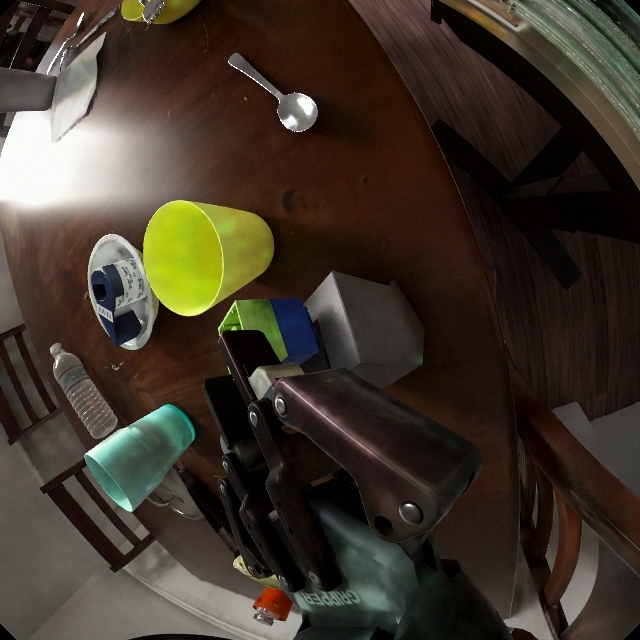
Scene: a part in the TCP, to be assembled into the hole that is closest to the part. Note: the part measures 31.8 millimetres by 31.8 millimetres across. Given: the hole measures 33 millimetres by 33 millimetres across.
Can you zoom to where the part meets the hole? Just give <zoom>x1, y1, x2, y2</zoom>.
<zoom>210, 210, 420, 420</zoom>
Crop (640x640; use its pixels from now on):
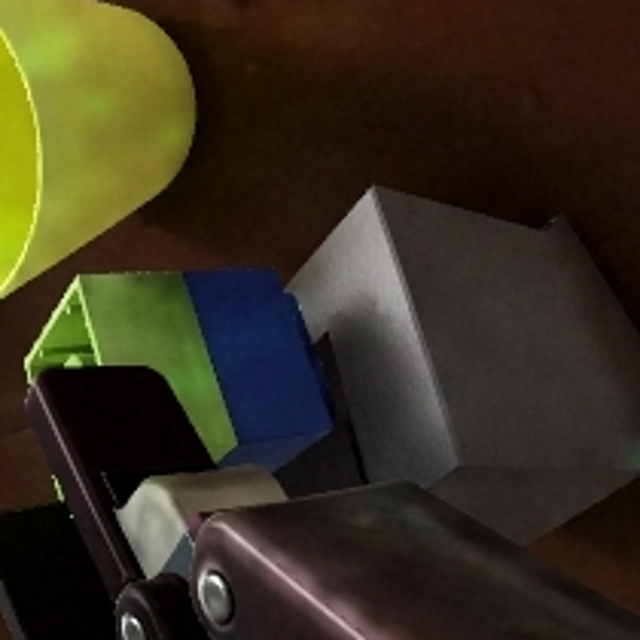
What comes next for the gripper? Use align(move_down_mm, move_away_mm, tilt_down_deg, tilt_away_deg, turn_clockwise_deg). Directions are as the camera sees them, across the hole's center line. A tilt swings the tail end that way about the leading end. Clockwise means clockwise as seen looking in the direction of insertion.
align(12.1, 1.7, -11, 4, -5)
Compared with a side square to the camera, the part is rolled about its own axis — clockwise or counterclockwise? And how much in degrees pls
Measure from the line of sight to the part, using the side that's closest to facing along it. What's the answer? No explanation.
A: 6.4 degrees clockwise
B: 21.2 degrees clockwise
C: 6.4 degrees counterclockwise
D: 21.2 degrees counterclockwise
D
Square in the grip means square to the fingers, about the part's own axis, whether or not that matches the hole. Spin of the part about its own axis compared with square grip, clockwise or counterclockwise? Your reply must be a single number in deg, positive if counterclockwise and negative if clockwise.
-19.4
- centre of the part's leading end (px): (280, 381)
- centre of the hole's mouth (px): (302, 446)
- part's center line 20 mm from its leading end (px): (189, 392)
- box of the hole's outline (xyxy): [247, 329, 369, 556]
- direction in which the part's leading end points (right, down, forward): [0.78, -0.07, 0.62]
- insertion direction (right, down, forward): [0.82, 0.12, 0.56]
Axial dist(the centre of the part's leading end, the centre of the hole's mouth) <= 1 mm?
no
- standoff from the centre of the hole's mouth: 7.1 mm
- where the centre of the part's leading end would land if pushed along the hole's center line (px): (312, 384)
